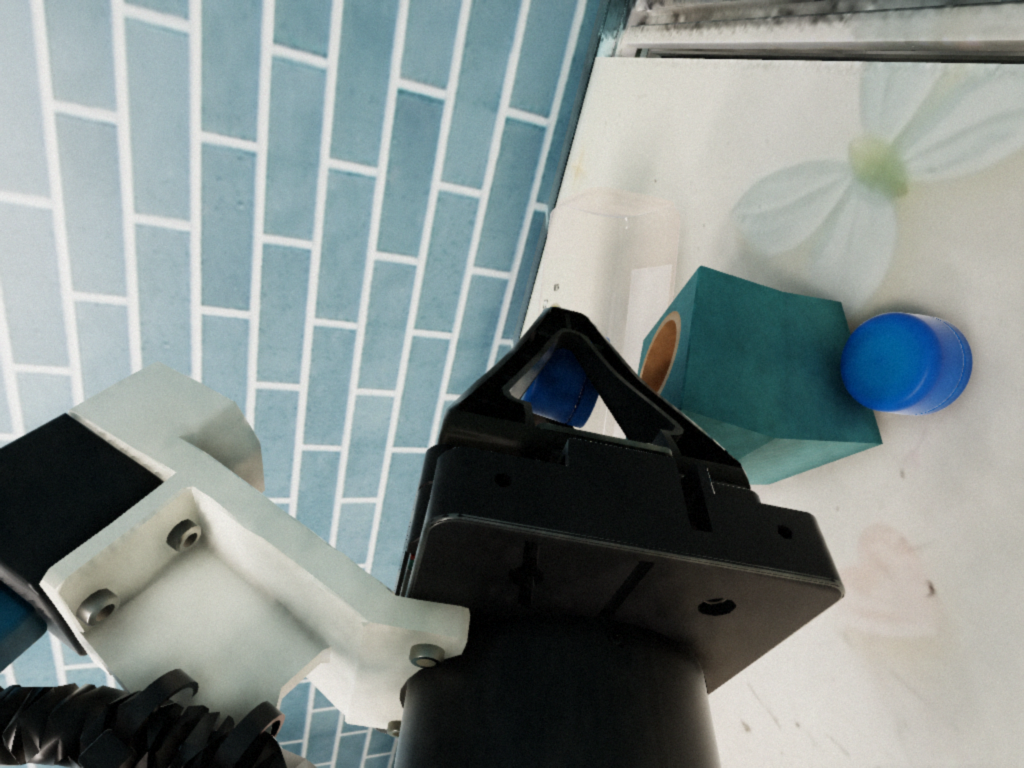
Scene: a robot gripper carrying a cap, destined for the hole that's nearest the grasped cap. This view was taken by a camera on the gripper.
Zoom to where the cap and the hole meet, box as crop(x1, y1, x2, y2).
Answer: crop(440, 280, 790, 630)
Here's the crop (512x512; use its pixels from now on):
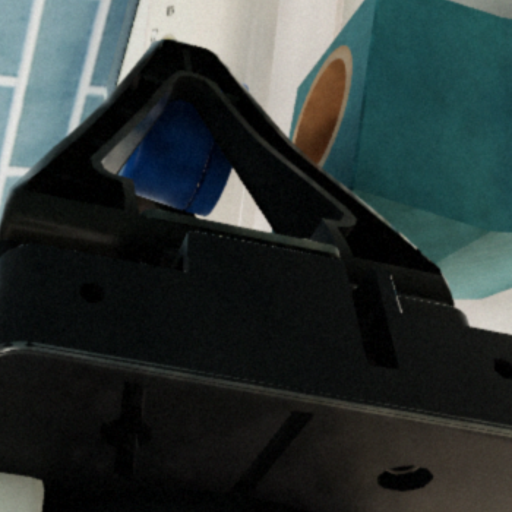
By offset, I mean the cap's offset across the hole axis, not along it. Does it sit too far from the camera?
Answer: No.
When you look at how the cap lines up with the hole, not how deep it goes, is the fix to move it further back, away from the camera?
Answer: Yes
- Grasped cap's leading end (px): (225, 150)
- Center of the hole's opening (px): (317, 120)
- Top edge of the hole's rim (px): (338, 58)
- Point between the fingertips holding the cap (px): (159, 109)
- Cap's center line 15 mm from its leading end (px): (159, 130)
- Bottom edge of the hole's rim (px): (296, 182)
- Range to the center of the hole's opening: 20.9 cm
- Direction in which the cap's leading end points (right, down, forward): [0.96, 0.29, 0.03]
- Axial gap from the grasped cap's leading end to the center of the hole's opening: 23.0 mm
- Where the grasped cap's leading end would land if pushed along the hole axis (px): (324, 181)
